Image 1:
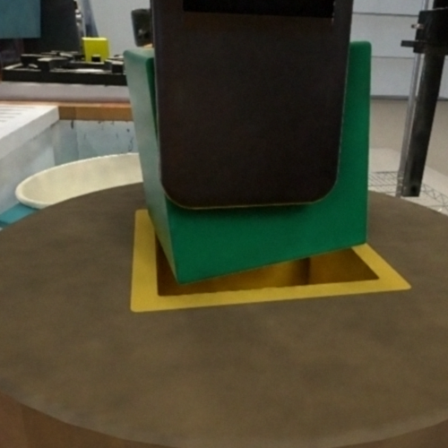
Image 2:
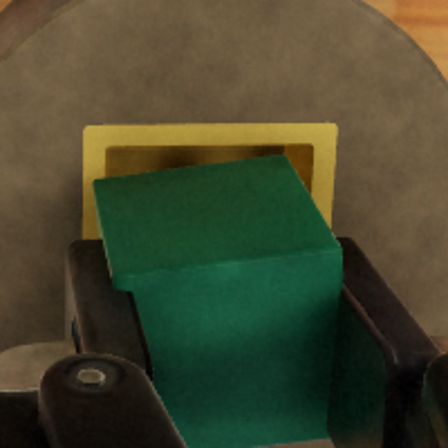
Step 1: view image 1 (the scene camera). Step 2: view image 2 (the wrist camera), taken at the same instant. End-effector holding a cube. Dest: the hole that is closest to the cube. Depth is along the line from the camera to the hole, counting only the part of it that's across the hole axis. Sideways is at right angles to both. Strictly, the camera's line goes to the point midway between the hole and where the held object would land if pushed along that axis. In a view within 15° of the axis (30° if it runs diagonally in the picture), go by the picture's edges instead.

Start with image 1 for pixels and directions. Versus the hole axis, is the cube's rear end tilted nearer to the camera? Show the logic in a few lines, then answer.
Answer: Leading end at [247, 229]
10 mm back along its center line: [243, 172]
If it were straight, that would be at [248, 171]
The difference has a component of 0.4 px nearer to the camera
At about 1.6 px/mm, that's 0.4 / 1.6 = 0.2 mm
Its rear end leans asin(0.2 / 10) = 1° that way, so its leading end points further from the camera
Final answer: Yes
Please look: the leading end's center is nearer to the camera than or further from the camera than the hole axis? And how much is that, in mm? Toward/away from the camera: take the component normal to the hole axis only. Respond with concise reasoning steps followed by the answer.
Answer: Image 1: leading end at [247, 229], hole at [252, 242]
Image 2: leading end at [196, 250], hole at [206, 242]
Let g be the gap along the axis, d the offset away from image 1's camera, and s the offset to the right in image 1
s ≈ -0.9 mm
In image 1 it looks 2.2 mm out along the axis: 0.92 g + 0.39 d = 2.2
In image 2 it looks -1.9 mm across the axis (right is positive): -0.8 d + 0.59 s = -1.9
Solving: g = 1.7 mm, d = 1.7 mm
Final answer: Further, 1.7 mm
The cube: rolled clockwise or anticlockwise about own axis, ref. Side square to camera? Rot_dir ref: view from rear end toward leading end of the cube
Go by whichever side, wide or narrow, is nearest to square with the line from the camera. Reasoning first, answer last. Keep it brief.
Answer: Across its leading end, its midline runs from [160, 246] to [325, 214]
Square to the camera, that would run from [160, 236] to [333, 222]
So it's rolled about 17° anticlockwise
Final answer: Anticlockwise
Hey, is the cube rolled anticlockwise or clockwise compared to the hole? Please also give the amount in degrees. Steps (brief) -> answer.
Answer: Across its leading end, its midline runs from [160, 246] to [325, 214]
Matched to the hole, that would run from [159, 241] to [329, 217]
So it's rolled about 7° anticlockwise
Final answer: Anticlockwise, 7°
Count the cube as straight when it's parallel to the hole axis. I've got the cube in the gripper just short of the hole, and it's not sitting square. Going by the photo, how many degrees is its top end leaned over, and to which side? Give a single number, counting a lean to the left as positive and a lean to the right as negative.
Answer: 5°
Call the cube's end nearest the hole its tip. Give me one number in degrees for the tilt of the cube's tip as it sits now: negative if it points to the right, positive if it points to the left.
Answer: -5°
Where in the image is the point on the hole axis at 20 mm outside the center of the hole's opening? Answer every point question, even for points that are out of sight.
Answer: [256, 122]
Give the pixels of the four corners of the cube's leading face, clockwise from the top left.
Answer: [148, 216], [292, 191], [368, 245], [178, 287]
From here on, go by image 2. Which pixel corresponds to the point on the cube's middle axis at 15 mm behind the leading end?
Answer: [214, 302]
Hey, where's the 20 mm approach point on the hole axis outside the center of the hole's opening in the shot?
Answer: [232, 299]
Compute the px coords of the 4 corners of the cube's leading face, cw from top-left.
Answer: [91, 177], [286, 151], [295, 320], [111, 343]
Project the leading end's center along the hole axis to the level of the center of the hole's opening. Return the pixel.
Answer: [194, 246]
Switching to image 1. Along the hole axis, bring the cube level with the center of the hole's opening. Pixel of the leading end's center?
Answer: [247, 238]
